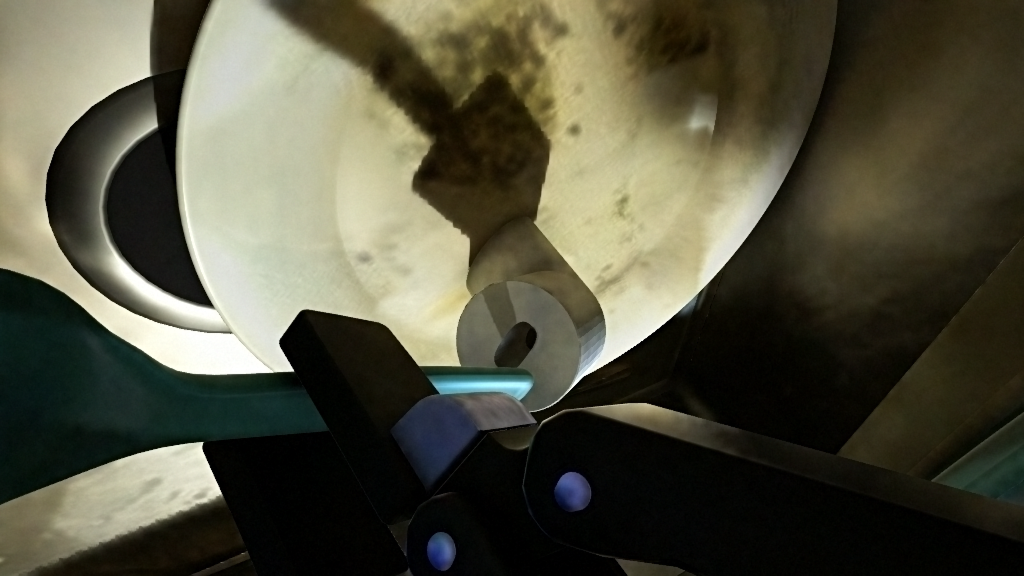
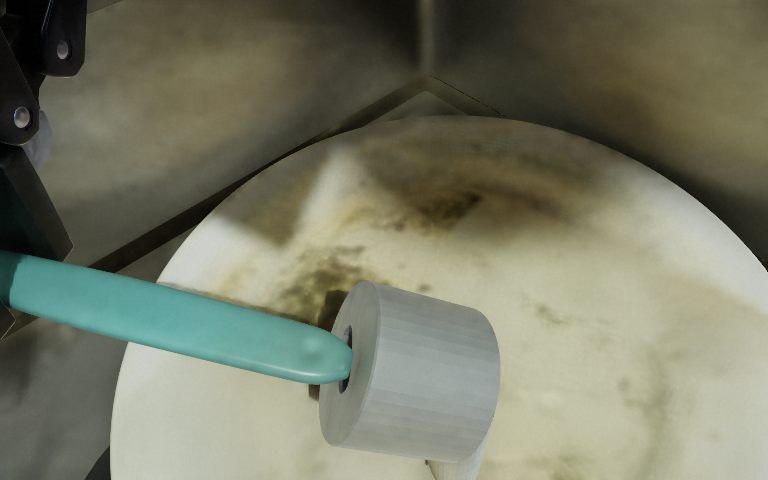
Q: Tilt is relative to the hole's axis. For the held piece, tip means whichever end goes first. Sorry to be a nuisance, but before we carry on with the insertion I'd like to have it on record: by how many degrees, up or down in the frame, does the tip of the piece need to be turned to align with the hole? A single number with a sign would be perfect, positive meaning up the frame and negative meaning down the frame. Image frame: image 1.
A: +15°
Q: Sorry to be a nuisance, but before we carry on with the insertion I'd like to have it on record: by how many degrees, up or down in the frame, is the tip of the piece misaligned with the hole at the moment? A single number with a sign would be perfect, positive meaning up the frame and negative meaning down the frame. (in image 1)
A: -15°
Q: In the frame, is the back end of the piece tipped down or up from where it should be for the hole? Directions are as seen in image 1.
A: up
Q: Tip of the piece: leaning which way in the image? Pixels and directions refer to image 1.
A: Right
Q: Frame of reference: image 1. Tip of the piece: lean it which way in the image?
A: Left
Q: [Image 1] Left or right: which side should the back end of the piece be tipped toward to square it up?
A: Right
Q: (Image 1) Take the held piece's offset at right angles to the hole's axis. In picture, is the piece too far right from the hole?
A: Yes
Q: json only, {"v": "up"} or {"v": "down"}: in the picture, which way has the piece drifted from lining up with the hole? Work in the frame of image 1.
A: {"v": "down"}
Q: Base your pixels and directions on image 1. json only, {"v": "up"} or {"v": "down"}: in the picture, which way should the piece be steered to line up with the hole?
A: {"v": "up"}
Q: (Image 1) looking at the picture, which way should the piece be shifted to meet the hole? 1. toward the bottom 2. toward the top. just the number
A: 2
